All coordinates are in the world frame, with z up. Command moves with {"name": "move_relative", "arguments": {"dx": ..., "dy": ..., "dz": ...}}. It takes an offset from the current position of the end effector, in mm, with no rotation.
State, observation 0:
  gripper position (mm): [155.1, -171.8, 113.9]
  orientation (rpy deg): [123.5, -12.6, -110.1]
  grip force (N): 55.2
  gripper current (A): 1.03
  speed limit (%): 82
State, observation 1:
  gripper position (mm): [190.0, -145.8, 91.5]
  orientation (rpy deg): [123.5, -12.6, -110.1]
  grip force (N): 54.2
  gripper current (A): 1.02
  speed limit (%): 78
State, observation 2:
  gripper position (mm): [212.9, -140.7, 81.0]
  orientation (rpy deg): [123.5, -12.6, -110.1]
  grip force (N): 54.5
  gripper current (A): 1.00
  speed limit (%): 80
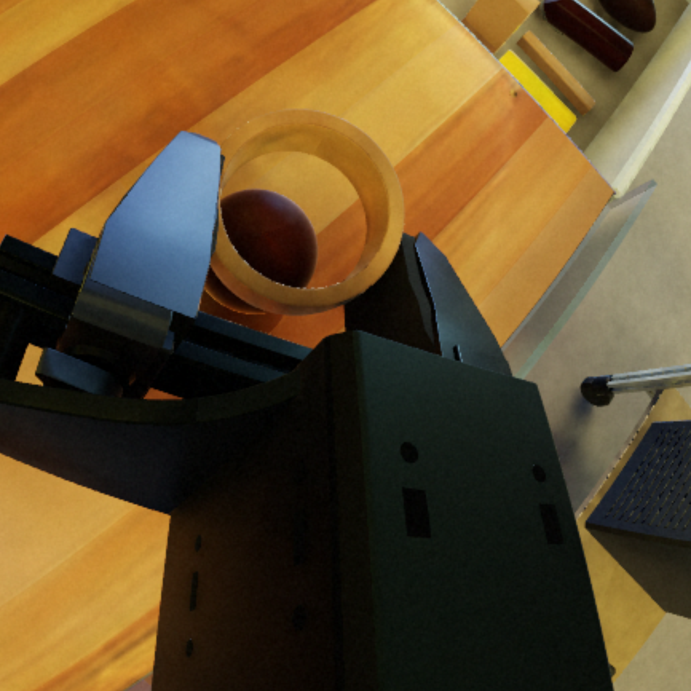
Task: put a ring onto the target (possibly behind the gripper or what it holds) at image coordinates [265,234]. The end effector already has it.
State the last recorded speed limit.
80%

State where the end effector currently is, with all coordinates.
[212.9, -140.7, 81.0]

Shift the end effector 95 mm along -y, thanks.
{"name": "move_relative", "arguments": {"dx": 0.0, "dy": -95.0, "dz": 0.0}}
